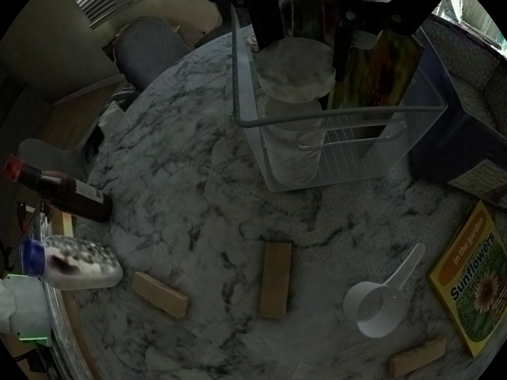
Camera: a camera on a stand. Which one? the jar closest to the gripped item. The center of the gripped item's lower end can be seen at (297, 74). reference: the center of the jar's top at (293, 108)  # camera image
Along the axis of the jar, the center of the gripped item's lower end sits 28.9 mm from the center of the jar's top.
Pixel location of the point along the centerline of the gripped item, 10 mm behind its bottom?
(295, 62)

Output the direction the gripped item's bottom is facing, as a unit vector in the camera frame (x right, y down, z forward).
[0.24, 0.25, 0.94]

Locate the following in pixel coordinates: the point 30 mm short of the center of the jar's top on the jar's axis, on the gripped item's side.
(291, 75)

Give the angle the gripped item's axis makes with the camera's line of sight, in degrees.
47 degrees

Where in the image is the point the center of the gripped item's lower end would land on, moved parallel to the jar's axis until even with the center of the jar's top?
(297, 106)

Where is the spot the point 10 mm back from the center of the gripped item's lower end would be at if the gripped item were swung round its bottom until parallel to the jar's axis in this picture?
(296, 61)

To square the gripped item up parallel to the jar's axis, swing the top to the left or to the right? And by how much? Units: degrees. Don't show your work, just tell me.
right, 3 degrees

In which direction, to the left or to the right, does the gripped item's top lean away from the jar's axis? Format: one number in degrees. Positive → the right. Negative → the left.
-3

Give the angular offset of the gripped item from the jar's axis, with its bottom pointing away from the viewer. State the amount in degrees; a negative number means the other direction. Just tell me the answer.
5

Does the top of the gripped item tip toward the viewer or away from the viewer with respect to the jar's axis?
toward

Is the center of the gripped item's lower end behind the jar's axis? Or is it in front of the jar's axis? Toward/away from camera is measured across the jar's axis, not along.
behind

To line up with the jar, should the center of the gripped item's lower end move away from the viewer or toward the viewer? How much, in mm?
toward, 2 mm
